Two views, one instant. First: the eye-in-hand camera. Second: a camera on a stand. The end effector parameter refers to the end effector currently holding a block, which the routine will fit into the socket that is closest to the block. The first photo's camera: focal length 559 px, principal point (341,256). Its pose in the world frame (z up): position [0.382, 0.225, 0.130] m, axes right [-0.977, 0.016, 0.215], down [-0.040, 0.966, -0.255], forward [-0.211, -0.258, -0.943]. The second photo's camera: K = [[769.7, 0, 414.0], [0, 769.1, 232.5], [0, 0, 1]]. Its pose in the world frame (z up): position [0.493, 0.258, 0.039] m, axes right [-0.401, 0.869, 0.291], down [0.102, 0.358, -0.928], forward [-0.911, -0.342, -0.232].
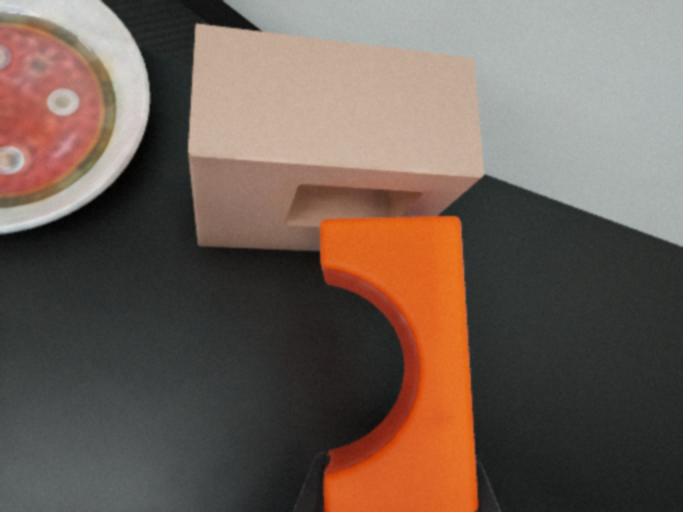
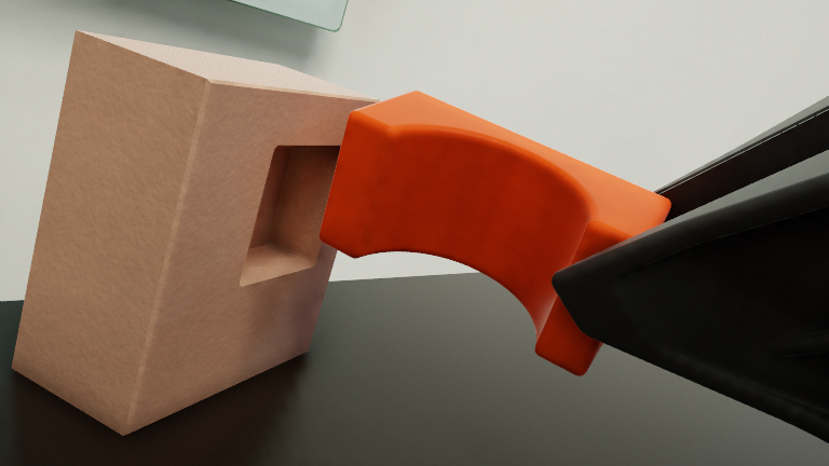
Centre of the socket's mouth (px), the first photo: (348,209)
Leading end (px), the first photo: (385,231)
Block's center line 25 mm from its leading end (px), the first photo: (389,341)
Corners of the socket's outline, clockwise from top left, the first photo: (299,183), (424,192), (387,230), (283,225)
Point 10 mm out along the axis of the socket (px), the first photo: (349,247)
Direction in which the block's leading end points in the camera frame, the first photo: [-0.02, -0.98, 0.18]
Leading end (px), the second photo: (366,161)
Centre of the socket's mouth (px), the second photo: (297,212)
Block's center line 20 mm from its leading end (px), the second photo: (447,200)
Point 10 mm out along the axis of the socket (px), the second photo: (335,228)
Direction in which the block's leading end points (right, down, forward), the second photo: [-0.85, -0.43, 0.30]
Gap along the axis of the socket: 10.3 mm
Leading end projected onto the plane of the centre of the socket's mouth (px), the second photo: (326,146)
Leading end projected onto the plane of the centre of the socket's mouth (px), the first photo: (383,189)
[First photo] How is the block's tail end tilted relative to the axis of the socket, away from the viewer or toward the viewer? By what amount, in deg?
Away, 4.6°
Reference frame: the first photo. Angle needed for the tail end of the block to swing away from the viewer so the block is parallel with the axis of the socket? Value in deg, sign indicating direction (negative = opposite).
-4.6
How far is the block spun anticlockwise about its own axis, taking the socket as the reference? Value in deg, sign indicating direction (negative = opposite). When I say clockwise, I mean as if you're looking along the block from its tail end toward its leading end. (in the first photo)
12.5
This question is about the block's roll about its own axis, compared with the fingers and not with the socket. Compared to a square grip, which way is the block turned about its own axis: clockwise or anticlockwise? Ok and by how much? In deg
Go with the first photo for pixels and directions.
Clockwise, 4.9°
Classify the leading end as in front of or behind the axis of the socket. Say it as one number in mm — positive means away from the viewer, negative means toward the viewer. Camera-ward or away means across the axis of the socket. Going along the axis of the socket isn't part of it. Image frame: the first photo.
-13.2
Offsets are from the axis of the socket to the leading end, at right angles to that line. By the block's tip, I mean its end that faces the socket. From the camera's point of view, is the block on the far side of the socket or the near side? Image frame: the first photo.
The near side
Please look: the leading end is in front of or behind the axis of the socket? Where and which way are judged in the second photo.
Behind
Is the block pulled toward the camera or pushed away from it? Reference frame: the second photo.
pushed
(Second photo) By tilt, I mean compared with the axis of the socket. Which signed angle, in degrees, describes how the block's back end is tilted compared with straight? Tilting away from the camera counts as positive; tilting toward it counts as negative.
+2.3°
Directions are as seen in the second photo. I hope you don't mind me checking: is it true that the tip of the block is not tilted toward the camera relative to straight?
No
